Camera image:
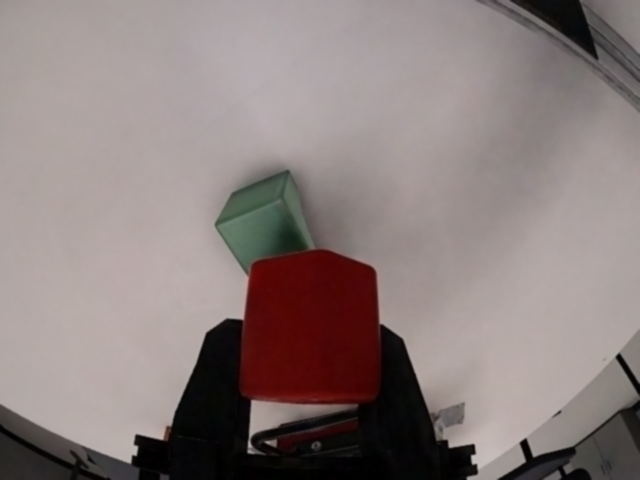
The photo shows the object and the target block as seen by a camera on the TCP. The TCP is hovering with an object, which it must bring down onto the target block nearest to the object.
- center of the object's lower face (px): (312, 277)
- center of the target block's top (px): (280, 271)
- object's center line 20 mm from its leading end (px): (310, 335)
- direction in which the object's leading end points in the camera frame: [0.02, -0.86, 0.51]
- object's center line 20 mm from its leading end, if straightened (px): (311, 320)
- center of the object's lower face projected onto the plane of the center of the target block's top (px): (312, 243)
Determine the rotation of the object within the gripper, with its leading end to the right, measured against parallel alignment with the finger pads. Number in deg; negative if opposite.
0
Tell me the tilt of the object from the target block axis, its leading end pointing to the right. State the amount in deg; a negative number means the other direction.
-1
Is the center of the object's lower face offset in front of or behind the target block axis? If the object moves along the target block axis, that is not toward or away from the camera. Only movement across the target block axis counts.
in front
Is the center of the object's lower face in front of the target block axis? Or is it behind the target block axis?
in front
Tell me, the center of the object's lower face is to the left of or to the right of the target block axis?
right
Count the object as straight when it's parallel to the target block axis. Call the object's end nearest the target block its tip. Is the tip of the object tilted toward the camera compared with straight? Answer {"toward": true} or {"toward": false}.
{"toward": true}
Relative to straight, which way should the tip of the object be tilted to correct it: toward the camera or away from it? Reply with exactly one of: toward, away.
away
